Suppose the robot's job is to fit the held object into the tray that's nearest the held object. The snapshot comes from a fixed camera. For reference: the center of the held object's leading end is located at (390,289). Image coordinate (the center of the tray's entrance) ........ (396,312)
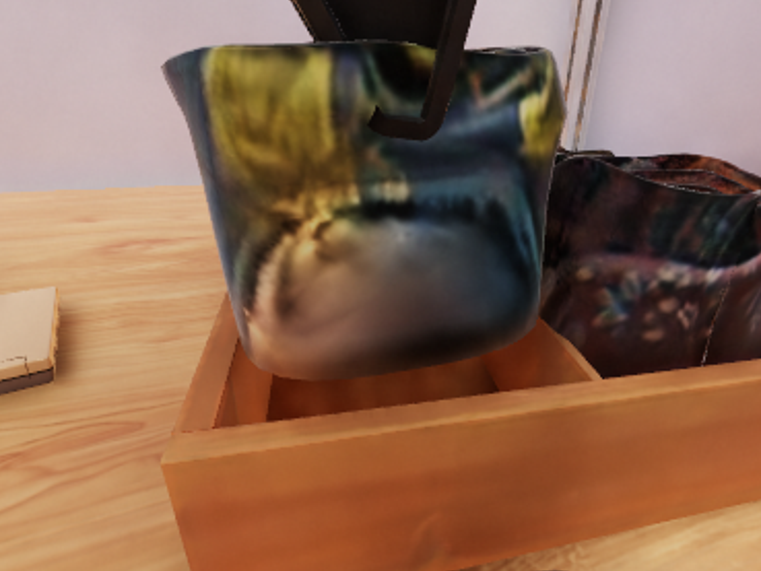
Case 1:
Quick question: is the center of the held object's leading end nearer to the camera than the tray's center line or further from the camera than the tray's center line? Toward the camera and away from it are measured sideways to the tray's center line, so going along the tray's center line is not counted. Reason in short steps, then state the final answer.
Lower end at (390,289), tray at (396,312)
Gap along the axis ≈ 4.4 mm
Pushed straight in, it lands at (390,303)
Its miss has a component of 9.2 px further from the camera
Scale that way ≈ 1.64 px/mm
Offset = 9.2 / 1.64 = 5.6 mm
Answer: Further
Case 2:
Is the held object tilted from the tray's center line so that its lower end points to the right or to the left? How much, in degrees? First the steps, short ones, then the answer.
Lower end at (390,289)
50 mm back along its center line: (374,108)
If it were straight, that would be at (390,108)
The difference has a component of 16.1 px to the left
At about 4.12 px/mm, that's 16.1 / 4.12 = 3.9 mm
Its top leans asin(3.9 / 50) = 4° that way, so its lower end points to the right
Answer: 4° right
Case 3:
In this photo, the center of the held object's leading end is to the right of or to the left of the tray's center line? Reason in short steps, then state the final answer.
Lower end at (390,289), tray at (396,312)
Gap along the axis ≈ 4.4 mm
Pushed straight in, it lands at (390,303)
Its miss has a component of 6.8 px to the left
Scale that way ≈ 3.45 px/mm
Offset = 6.8 / 3.45 = 2.0 mm
Answer: Left
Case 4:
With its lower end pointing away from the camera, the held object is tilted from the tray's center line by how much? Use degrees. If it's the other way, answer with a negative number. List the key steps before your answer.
If it were straight, the held object would be seen about 64° from end-on
It's seen about 63° from end-on
Its top leans 64 - 63 = 1° nearer to the camera, so its lower end points further from the camera
Answer: 1
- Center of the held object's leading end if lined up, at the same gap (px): (396,298)
